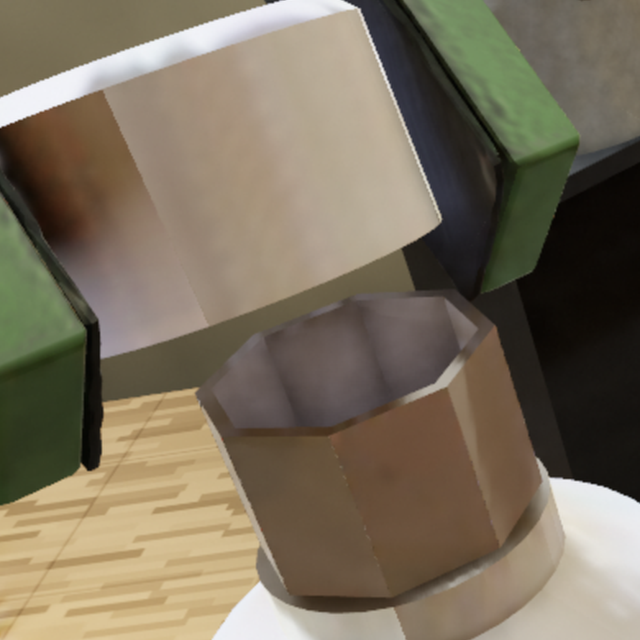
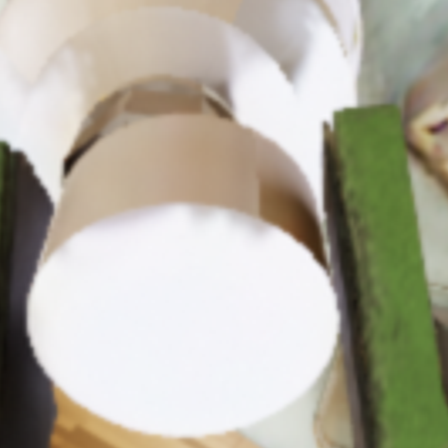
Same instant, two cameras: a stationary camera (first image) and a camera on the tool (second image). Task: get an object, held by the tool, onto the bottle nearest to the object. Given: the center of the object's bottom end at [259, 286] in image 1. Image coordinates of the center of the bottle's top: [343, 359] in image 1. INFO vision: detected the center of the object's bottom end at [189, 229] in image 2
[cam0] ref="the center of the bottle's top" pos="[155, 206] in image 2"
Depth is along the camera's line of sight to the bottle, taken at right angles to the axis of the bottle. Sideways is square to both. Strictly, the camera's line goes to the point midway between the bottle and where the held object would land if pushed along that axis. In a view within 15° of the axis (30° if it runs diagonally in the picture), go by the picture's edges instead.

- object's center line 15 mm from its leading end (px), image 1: [185, 116]
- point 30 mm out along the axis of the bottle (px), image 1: [223, 32]
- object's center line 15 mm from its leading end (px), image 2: [185, 309]
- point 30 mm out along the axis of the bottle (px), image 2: [140, 302]
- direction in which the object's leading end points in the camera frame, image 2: [-0.03, -0.54, 0.84]
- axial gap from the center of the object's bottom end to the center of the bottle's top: 9 mm
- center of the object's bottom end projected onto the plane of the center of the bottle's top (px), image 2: [189, 205]
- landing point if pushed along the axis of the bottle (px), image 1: [297, 381]
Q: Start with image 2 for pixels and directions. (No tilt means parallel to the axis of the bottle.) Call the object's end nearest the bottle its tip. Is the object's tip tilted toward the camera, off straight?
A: Yes.
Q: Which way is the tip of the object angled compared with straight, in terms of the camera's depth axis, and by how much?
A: Toward the camera, 16°
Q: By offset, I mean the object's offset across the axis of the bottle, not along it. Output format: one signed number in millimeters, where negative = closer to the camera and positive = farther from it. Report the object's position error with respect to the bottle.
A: -1
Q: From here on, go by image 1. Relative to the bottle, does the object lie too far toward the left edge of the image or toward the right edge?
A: It lies too far toward the left edge.
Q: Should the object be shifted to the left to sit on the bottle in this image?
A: No
